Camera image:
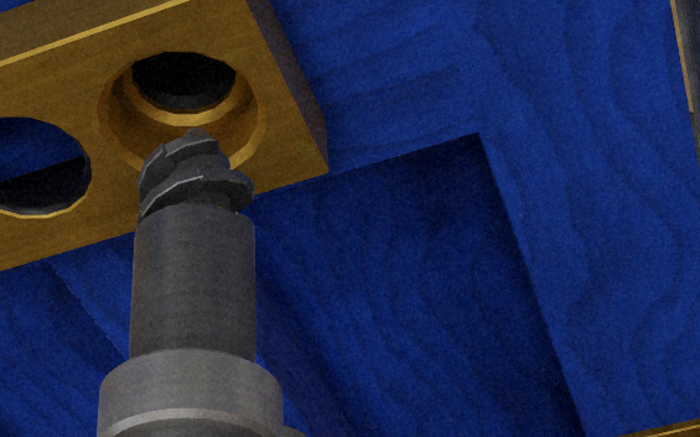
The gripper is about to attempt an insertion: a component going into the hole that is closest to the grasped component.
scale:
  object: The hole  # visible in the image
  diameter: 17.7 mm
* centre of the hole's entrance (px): (182, 116)
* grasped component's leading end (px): (197, 132)
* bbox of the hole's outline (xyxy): [105, 55, 258, 172]
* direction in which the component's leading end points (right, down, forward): [-0.01, -0.87, 0.48]
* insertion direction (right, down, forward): [-0.02, -0.80, 0.60]
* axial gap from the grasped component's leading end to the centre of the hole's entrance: 13 mm
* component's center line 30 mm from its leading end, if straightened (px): (192, 355)
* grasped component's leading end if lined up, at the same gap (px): (179, 196)
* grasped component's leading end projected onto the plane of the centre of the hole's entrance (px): (199, 51)
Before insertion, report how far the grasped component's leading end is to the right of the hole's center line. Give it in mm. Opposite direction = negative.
2
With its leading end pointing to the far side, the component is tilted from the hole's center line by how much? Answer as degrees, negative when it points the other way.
-8
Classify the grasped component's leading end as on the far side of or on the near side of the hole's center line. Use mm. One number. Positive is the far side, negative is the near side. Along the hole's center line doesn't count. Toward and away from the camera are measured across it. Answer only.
-9
